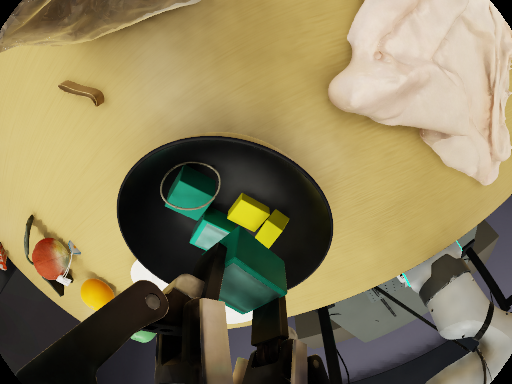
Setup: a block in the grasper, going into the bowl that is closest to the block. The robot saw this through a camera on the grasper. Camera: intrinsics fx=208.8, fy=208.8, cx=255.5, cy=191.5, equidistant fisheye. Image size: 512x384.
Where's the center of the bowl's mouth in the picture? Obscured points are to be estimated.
(219, 248)
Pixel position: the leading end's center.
(242, 258)
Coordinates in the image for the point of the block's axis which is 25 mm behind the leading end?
(239, 289)
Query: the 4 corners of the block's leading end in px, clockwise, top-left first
(201, 253), (239, 224), (284, 261), (245, 284)
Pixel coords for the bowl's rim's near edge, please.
(229, 141)
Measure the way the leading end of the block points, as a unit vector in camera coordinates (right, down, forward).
[0.03, -0.45, 0.89]
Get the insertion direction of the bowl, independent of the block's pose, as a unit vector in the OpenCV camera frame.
[0.00, -0.53, 0.85]
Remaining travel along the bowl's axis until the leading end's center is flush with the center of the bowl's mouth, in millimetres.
18.6 mm
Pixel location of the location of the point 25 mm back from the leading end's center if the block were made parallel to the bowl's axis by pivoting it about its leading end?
(241, 291)
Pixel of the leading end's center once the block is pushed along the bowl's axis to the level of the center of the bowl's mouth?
(244, 238)
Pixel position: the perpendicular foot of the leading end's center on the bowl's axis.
(216, 268)
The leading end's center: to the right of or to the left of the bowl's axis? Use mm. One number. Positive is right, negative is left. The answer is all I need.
+16.8
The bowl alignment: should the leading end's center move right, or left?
left
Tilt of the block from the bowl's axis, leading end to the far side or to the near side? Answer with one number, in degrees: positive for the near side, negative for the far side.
-5
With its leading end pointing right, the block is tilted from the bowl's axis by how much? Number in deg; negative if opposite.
+2
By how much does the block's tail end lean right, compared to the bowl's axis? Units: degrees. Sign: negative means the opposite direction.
-2
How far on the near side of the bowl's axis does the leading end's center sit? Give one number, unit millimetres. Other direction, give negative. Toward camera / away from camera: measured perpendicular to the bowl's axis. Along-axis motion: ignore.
+14.7
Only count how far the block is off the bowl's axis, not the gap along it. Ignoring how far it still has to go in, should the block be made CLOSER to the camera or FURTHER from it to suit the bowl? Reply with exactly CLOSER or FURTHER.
FURTHER
